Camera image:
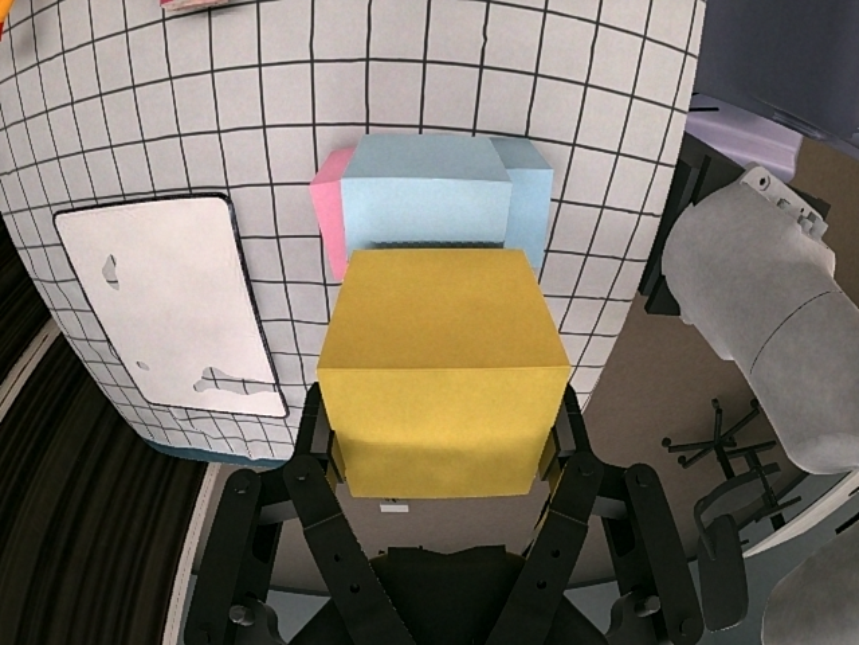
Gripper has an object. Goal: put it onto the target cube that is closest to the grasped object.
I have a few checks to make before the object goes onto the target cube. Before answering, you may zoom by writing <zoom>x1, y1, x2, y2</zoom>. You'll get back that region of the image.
<zoom>190, 80, 620, 510</zoom>
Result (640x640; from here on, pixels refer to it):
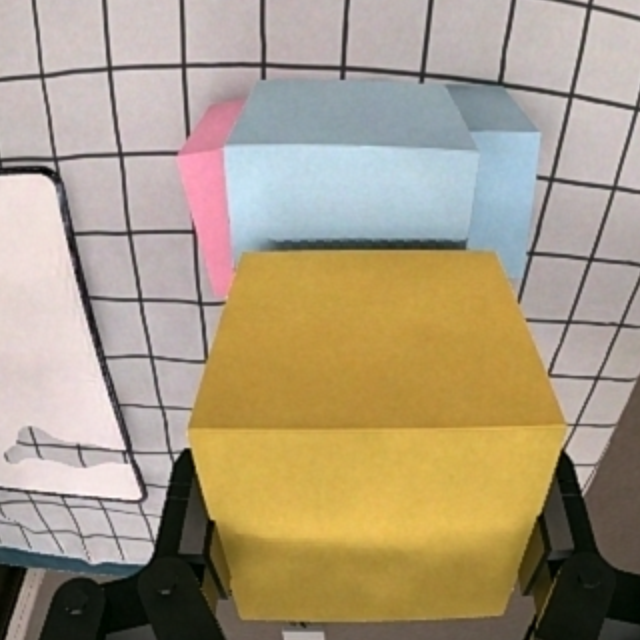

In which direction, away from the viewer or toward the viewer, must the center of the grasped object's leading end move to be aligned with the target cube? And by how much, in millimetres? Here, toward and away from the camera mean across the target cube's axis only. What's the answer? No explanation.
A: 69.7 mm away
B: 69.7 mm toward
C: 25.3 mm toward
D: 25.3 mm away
C

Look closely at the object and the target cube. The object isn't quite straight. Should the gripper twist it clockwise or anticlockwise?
clockwise

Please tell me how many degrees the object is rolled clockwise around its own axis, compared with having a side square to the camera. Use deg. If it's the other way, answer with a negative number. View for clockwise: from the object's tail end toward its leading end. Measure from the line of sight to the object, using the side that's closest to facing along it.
2

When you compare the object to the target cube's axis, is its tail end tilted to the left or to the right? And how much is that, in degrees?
0°

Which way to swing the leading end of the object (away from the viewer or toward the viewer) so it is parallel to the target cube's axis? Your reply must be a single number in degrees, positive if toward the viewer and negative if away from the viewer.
4

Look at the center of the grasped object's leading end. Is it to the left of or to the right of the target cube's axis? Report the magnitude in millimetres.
5.0 mm right

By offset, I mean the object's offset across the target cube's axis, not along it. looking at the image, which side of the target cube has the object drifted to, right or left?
right

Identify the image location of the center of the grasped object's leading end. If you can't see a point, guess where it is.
(368, 353)

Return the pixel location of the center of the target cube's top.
(348, 258)

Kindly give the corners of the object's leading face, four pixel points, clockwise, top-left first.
(241, 250), (496, 250), (469, 435), (264, 436)

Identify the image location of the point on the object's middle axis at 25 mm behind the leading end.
(370, 408)

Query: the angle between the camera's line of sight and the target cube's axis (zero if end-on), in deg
32

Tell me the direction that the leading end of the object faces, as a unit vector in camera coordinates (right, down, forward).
[-0.01, -0.60, 0.80]

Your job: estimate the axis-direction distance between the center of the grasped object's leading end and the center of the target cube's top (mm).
14.0

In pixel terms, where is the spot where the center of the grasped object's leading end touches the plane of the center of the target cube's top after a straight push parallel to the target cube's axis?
(367, 324)

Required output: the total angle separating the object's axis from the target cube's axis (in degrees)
4
